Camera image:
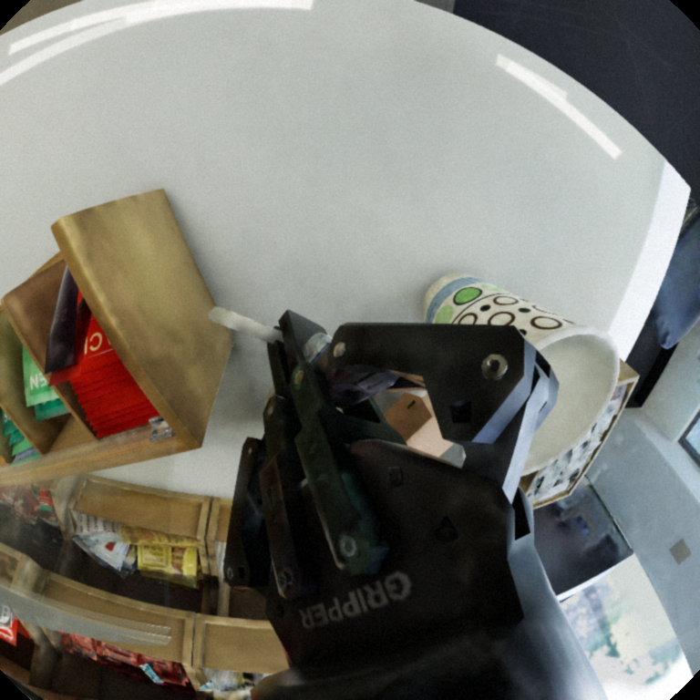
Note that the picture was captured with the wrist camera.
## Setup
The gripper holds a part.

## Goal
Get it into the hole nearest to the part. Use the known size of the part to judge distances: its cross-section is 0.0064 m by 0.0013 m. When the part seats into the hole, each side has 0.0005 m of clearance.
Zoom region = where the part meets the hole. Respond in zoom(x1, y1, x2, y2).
zoom(360, 360, 460, 460)
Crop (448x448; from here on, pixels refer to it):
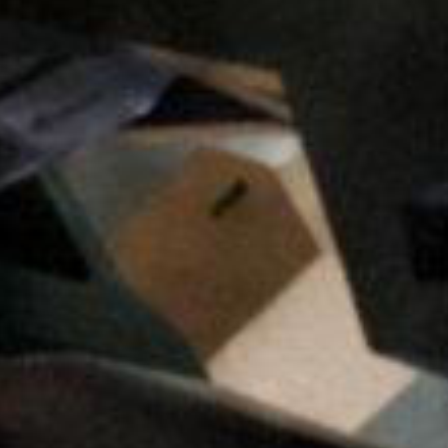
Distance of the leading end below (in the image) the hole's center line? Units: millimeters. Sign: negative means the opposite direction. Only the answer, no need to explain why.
-9.7
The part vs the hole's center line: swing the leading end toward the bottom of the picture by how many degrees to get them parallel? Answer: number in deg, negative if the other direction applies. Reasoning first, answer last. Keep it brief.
Leading end at [293, 150]
10 mm back along its center line: [254, 136]
If it were straight, that would be at [249, 134]
The difference has a component of 0.5 px toward the bottom of the picture
At about 7.34 px/mm, that's 0.5 / 7.34 = 0.1 mm
Its tail end leans asin(0.1 / 10) = 1° that way, so its leading end points toward the top of the picture
=> 1
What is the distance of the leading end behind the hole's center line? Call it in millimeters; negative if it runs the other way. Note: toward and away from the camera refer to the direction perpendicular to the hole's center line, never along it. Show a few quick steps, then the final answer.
Leading end at [293, 150], hole at [228, 199]
Gap along the axis ≈ 1.2 mm
Pushed straight in, it lands at [298, 152]
Its miss has a component of 50.3 px toward the viewer
Scale that way ≈ 5.17 px/mm
Offset = 50.3 / 5.17 = 9.7 mm
=> -9.7
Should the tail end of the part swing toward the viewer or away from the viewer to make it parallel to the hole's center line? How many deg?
Can't tell exactly from this view: somewhere between 9° toward and 23° away. A closer look or another angle would help.
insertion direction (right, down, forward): [0.76, 0.32, 0.56]
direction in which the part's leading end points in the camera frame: [0.71, 0.30, 0.64]
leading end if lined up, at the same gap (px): [223, 197]
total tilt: 5°
